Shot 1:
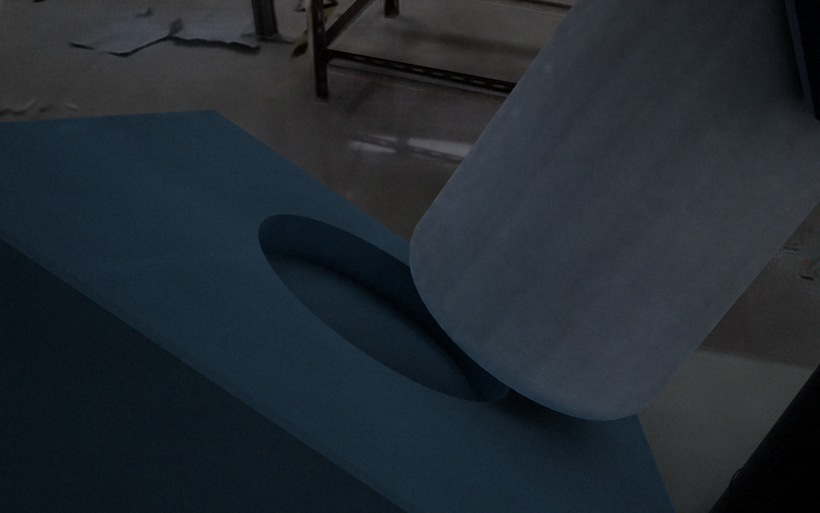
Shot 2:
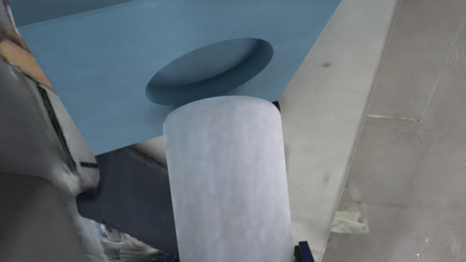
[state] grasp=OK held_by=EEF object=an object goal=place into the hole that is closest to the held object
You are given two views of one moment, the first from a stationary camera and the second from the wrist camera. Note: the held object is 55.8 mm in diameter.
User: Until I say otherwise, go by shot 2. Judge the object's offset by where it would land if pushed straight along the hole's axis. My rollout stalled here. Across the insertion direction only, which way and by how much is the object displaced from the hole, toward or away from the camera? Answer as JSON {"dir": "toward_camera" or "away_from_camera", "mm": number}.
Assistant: {"dir": "away_from_camera", "mm": 24.2}

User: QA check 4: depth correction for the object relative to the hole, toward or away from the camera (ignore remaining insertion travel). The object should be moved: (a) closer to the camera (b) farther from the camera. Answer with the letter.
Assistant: a

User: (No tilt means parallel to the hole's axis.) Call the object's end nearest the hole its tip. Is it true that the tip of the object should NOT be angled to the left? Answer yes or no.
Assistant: no

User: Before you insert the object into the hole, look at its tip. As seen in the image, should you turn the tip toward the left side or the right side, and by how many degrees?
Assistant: The left side, 13 degrees

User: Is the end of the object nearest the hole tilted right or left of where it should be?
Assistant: right

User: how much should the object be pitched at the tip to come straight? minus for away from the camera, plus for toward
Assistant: +5°

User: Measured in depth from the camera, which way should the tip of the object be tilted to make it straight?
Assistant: Toward the camera

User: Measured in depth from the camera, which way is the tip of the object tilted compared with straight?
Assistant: Away from the camera
